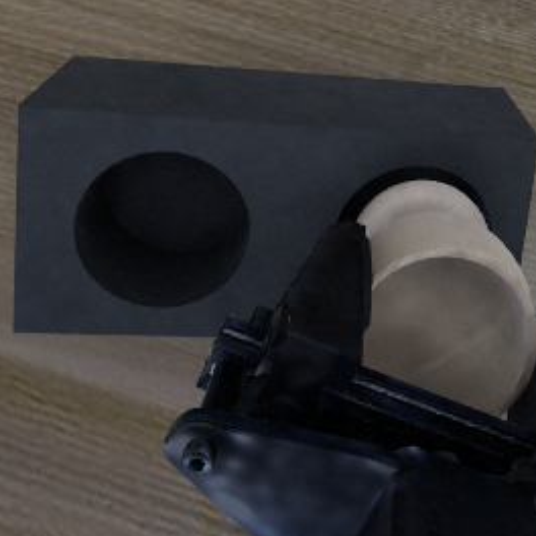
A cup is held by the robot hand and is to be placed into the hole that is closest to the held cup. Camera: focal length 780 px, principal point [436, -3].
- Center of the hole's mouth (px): [414, 242]
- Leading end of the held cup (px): [419, 247]
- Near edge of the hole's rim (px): [397, 168]
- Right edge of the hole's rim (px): [492, 222]
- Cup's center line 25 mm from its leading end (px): [427, 283]
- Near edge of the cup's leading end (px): [404, 180]
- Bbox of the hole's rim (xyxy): [333, 166, 492, 314]
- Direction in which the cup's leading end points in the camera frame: [-0.11, -0.08, 0.99]
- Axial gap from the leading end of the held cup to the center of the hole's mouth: 13.6 mm
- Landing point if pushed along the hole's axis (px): [414, 225]
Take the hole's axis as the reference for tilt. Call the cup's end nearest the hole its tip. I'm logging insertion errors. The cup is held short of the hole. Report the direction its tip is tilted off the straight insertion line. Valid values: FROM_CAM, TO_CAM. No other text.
FROM_CAM
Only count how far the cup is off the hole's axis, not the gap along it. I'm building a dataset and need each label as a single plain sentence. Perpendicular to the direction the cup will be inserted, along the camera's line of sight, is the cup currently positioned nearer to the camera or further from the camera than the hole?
It is positioned nearer to the camera.
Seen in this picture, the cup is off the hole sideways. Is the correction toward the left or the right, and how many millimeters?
Toward the left, 1.4 mm
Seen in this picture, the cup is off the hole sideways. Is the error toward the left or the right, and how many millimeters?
Toward the right, 1.4 mm
